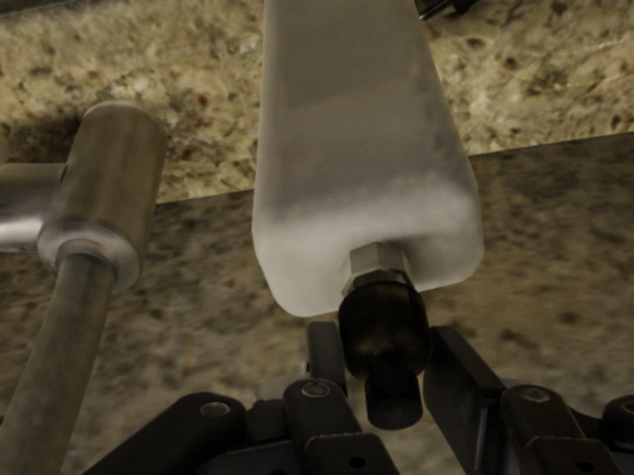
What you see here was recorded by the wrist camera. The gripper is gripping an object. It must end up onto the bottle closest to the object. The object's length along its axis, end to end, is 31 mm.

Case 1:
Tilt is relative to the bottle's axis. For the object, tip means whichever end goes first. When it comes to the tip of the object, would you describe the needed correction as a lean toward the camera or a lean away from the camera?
Away
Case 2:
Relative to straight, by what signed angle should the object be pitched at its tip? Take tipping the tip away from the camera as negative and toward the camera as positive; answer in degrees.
-2°
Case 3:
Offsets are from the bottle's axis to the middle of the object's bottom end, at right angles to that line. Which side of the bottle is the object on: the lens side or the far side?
the far side
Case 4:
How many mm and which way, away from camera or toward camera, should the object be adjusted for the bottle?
1.9 mm toward the camera.
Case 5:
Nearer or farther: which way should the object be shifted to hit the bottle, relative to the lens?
Nearer
